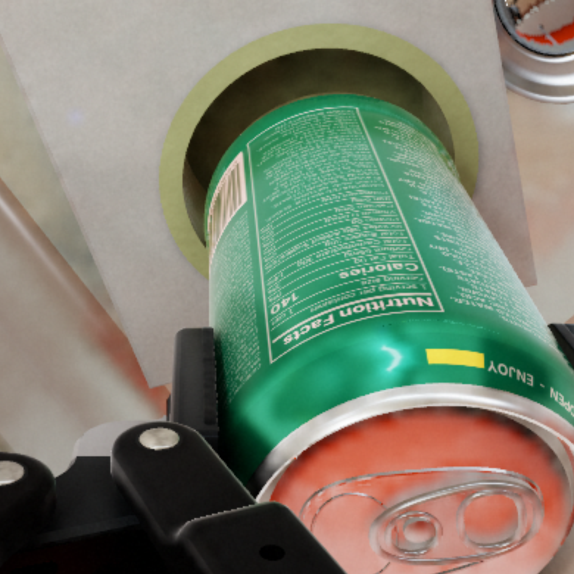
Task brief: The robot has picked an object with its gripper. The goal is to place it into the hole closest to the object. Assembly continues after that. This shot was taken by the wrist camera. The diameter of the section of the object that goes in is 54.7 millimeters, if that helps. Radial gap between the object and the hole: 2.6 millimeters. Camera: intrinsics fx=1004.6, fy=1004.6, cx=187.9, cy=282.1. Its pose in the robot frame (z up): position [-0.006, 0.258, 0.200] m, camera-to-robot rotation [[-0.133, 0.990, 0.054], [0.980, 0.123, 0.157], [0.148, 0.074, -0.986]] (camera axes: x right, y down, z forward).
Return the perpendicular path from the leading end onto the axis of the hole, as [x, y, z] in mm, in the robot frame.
[-2.9, -2.6, 1.4]
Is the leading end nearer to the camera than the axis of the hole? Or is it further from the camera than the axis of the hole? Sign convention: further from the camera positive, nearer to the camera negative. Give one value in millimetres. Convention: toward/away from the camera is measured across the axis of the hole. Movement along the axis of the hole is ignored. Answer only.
4
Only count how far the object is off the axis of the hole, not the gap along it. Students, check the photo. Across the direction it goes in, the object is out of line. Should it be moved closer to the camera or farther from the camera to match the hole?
Closer
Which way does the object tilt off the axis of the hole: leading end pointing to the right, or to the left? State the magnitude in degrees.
0.7 deg right
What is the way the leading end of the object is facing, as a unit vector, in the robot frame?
[-0.47, 0.07, -0.88]
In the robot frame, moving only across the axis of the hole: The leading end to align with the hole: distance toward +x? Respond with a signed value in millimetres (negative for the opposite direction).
-3
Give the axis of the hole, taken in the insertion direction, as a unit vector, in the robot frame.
[-0.47, 0.05, -0.88]
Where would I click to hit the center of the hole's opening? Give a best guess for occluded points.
(318, 180)
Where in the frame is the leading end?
(327, 201)
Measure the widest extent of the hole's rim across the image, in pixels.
275
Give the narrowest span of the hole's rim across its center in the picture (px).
242
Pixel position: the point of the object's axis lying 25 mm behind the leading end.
(343, 258)
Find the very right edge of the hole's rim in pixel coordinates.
(452, 139)
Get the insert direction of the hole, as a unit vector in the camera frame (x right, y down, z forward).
[-0.02, -0.53, 0.85]
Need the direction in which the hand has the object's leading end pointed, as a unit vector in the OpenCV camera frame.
[0.00, -0.52, 0.85]
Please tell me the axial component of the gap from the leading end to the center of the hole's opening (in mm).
3
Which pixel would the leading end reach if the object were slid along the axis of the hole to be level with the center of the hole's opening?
(325, 195)
